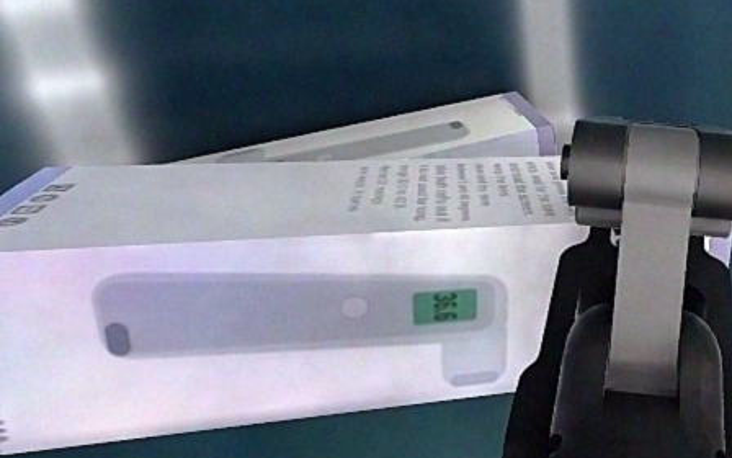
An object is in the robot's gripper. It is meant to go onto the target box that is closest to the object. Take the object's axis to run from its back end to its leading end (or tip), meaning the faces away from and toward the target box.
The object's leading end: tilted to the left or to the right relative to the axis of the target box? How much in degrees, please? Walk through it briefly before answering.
Leading end at (401, 233)
30 mm back along its center line: (396, 285)
If it were straight, that would be at (417, 285)
The difference has a component of 21.4 px to the left
At about 4.11 px/mm, that's 21.4 / 4.11 = 5.2 mm
Its back end leans asin(5.2 / 30) = 10° that way, so its leading end points to the right
Answer: 10° right
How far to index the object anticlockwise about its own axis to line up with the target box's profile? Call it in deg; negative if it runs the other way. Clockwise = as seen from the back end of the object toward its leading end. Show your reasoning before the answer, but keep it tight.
Across its leading end, its midline runs from (59, 251) to (669, 219)
Matched to the target box, that would run from (75, 298) to (669, 179)
So it's rolled about 10° clockwise
Answer: 10
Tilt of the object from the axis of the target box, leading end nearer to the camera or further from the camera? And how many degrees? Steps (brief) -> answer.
Leading end at (401, 233)
30 mm back along its center line: (396, 285)
If it were straight, that would be at (417, 285)
The difference has a component of 3.9 px nearer to the camera
At about 3.3 px/mm, that's 3.9 / 3.3 = 1.2 mm
Its back end leans asin(1.2 / 30) = 2° that way, so its leading end points further from the camera
Answer: 2° further
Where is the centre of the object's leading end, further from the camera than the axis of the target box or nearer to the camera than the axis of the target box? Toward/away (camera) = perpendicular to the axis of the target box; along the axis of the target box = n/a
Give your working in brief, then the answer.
Leading end at (401, 233), target box at (318, 248)
Gap along the axis ≈ 26.9 mm
Pushed straight on, it lands at (390, 197)
Its miss has a component of 36.0 px nearer to the camera
Scale that way ≈ 2.71 px/mm
Offset = 36.0 / 2.71 = 13.3 mm
Answer: nearer
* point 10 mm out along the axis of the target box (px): (319, 263)
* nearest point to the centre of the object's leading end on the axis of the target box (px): (321, 291)
